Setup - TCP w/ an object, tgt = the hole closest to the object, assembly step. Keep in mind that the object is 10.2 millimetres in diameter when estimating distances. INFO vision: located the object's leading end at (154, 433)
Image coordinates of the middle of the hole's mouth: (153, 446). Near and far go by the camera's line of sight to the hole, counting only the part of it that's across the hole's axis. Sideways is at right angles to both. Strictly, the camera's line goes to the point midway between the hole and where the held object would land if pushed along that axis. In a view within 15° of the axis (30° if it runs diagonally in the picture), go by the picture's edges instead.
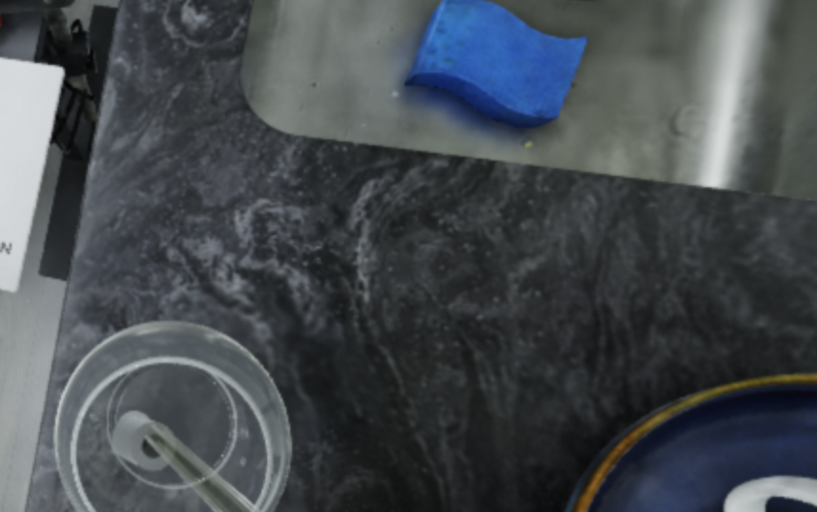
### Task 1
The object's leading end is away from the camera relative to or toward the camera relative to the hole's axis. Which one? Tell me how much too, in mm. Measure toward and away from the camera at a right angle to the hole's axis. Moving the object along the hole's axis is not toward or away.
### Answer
toward, 4.3 mm
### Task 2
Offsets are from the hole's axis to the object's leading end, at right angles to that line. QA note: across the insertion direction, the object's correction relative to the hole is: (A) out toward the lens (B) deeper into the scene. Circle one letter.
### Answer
B
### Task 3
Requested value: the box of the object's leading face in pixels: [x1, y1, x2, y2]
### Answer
[144, 423, 164, 443]
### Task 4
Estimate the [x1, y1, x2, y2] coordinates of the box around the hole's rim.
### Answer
[142, 434, 164, 458]
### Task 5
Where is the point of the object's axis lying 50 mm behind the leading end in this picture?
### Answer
(188, 465)
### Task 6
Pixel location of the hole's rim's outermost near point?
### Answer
(142, 442)
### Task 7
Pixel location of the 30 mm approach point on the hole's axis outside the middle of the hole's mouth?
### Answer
(173, 454)
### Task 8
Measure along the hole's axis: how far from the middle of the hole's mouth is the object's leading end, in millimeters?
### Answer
Can't tell exactly from this far: probably 0 to 16 mm. A closer look would help.
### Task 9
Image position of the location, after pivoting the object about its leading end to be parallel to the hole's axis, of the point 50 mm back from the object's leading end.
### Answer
(193, 445)
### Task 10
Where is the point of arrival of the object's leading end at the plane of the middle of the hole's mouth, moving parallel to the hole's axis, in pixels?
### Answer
(149, 431)
